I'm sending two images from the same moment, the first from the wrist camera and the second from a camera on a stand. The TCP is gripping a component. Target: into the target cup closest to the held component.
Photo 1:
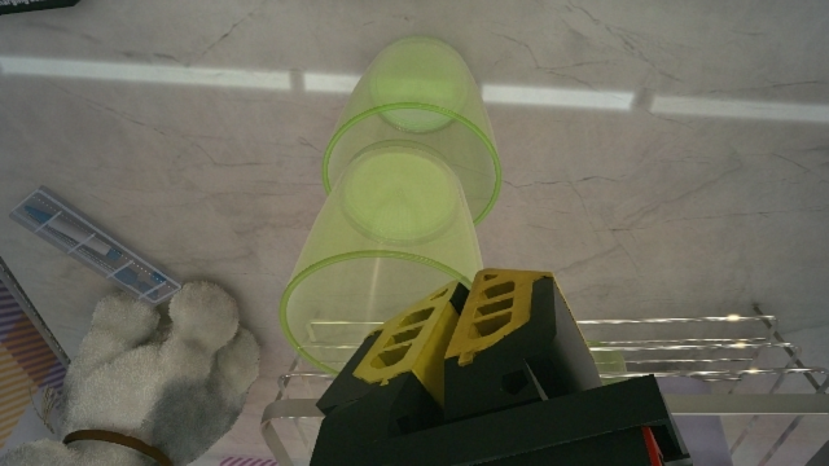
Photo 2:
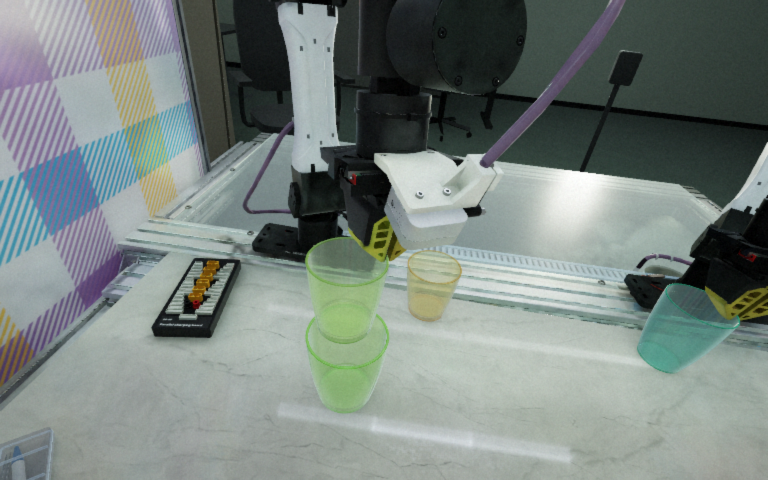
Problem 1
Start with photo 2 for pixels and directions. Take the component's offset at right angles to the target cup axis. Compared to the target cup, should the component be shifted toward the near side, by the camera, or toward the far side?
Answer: Toward the near side, 4.1 mm.
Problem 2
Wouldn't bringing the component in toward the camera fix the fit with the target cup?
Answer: Yes
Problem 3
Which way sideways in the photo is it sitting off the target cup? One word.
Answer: left
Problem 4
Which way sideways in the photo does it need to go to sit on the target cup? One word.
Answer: right
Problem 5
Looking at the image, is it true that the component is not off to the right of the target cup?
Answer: Yes
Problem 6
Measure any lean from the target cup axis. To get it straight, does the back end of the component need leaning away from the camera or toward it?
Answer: Toward the camera
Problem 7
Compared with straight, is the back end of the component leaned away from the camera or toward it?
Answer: Away from the camera
